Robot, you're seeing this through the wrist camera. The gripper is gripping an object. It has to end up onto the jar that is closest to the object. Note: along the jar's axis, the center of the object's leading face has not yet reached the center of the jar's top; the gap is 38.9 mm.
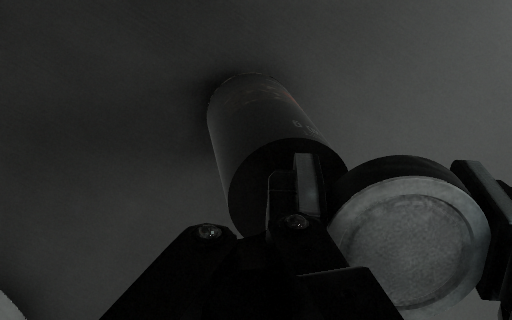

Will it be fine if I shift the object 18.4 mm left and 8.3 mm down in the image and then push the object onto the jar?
Not yet. Swing the object's back end 8.4° right and 2.5° up in the image, pivoting on its leading end. Then make that move, and slide it straight on.
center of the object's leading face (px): (393,227)
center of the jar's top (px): (290,197)
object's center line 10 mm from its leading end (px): (402,248)
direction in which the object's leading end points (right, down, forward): [-0.01, -0.41, 0.91]
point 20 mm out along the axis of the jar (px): (305,226)
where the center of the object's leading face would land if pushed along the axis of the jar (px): (348,169)
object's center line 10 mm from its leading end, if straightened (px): (408,246)
